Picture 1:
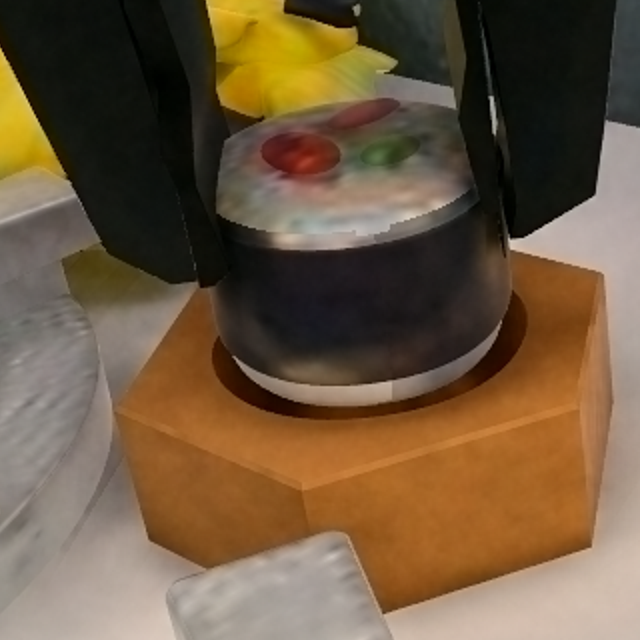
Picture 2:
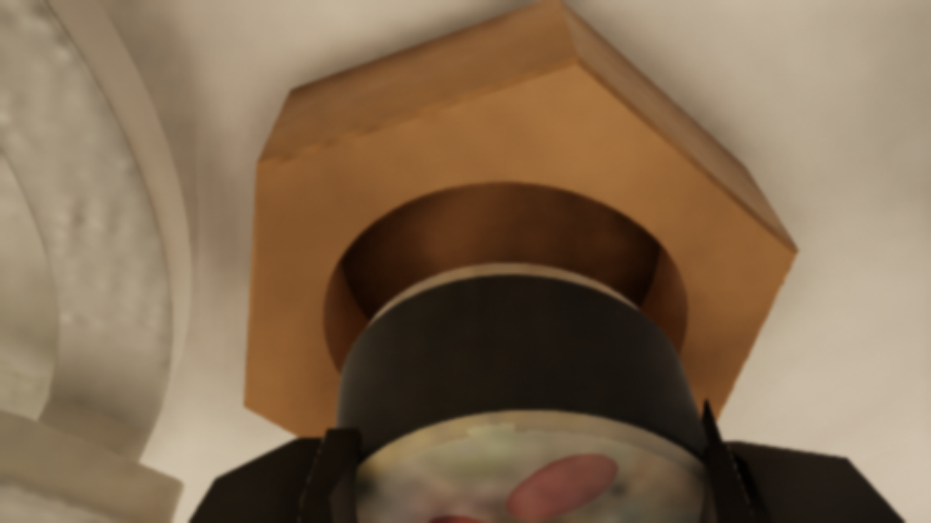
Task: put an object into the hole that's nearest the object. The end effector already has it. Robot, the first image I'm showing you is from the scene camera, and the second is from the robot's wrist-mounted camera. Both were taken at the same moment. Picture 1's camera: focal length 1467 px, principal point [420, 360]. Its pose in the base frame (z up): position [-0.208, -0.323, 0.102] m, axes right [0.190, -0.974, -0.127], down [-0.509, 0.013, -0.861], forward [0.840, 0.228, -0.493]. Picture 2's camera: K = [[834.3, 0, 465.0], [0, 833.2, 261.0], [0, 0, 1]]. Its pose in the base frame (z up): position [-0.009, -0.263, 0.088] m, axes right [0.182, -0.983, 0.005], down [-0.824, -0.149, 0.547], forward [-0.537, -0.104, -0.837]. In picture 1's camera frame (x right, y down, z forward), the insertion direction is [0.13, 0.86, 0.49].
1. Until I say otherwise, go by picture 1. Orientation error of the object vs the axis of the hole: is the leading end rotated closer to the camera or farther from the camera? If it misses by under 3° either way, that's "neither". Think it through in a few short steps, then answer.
If it were straight, the object would be seen about 62° from end-on
It's seen about 58° from end-on
Its rear end leans 62 - 58 = 4° closer to the camera, so its leading end points farther from the camera
Answer: Farther
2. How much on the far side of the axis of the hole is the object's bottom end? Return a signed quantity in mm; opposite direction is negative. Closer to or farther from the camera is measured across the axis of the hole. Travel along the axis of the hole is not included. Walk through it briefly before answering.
Picture 1: leading end at [366, 337], hole at [367, 335]
Picture 2: leading end at [506, 371], hole at [504, 336]
Let g be the gap along the axis, d the offset away from picture 1's camera, and s the offset to the right in picture 1
s ≈ -0.1 mm
In picture 1 it looks -0.2 mm out along the axis: 0.88 g + 0.47 d = -0.2
In picture 2 it looks 3.6 mm out along the axis: 0.62 g - 0.78 d - 0.03 s = 3.6
Solving: g = 1.6 mm, d = -3.4 mm
Answer: -3.4
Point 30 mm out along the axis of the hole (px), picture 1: [327, 95]
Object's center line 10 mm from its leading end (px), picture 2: [512, 444]
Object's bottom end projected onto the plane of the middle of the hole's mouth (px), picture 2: [505, 361]
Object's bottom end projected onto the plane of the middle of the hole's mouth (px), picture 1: [368, 349]
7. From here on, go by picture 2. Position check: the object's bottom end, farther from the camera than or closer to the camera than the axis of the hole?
Farther
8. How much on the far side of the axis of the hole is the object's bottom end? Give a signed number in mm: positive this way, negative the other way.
+3.3
